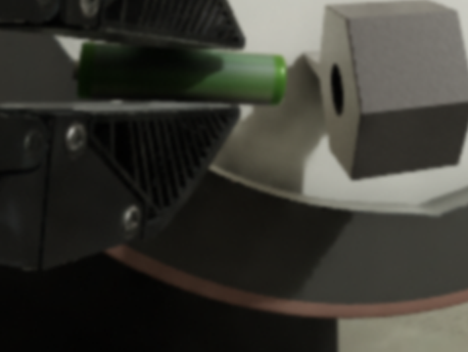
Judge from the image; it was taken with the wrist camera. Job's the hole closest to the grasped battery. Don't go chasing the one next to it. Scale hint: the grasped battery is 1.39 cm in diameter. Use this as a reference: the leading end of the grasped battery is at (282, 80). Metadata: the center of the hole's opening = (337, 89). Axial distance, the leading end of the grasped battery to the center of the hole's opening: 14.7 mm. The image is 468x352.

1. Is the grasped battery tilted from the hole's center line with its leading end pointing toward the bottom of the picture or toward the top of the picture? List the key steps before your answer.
Leading end at (282, 80)
50 mm back along its center line: (74, 69)
If it were straight, that would be at (74, 100)
The difference has a component of 30.3 px toward the top of the picture
At about 4.11 px/mm, that's 30.3 / 4.11 = 7.4 mm
Its tail end leans asin(7.4 / 50) = 9° that way, so its leading end points toward the bottom of the picture
Answer: down

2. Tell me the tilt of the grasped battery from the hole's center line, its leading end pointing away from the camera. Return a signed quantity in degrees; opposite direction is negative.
4
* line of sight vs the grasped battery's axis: 78°
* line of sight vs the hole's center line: 78°
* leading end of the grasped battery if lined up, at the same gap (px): (283, 95)
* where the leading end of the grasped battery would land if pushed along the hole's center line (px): (335, 75)
